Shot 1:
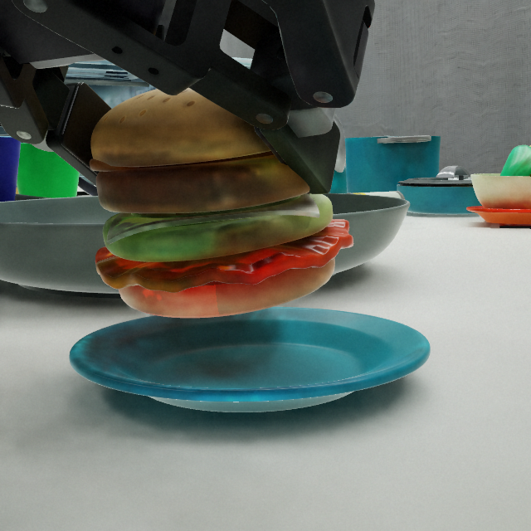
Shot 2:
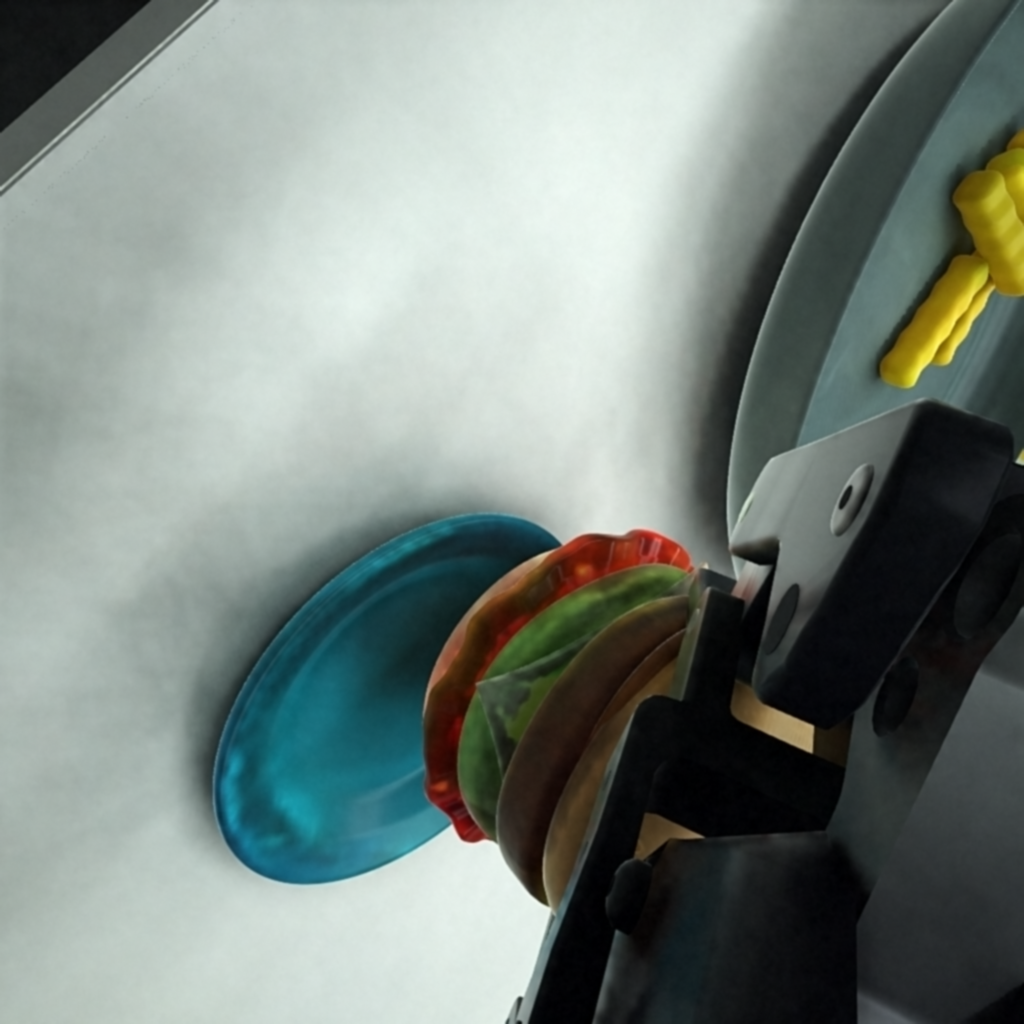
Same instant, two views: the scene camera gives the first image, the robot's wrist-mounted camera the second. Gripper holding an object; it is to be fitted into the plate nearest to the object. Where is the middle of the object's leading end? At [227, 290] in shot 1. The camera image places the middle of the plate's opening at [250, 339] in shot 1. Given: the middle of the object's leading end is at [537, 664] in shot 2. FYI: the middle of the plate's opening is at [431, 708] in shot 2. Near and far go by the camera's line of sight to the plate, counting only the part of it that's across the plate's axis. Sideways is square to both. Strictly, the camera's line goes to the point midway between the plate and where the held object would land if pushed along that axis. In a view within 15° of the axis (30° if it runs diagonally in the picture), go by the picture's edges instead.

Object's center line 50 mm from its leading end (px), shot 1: [208, 128]
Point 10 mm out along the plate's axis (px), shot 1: [249, 304]
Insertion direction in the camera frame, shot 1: [0.02, 0.99, 0.14]
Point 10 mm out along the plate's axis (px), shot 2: [456, 735]
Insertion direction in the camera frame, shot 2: [-0.64, -0.43, 0.64]
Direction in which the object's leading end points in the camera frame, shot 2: [-0.58, -0.38, 0.72]
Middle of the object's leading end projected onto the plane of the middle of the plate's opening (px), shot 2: [509, 641]
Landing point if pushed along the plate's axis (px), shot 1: [227, 322]
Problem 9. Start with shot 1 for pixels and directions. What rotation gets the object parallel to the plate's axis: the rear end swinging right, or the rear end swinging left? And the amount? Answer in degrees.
Right, 5°
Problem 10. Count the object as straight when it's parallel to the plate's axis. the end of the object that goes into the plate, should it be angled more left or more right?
left
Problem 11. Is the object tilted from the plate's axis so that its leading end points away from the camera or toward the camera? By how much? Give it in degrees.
Away, 5°
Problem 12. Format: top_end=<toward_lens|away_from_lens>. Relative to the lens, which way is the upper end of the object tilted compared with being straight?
top_end=toward_lens
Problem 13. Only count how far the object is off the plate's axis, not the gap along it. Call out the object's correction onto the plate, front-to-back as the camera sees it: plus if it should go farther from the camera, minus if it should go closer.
-24.1 mm
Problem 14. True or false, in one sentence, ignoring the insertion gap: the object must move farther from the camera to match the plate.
False, it must not move farther from the camera.
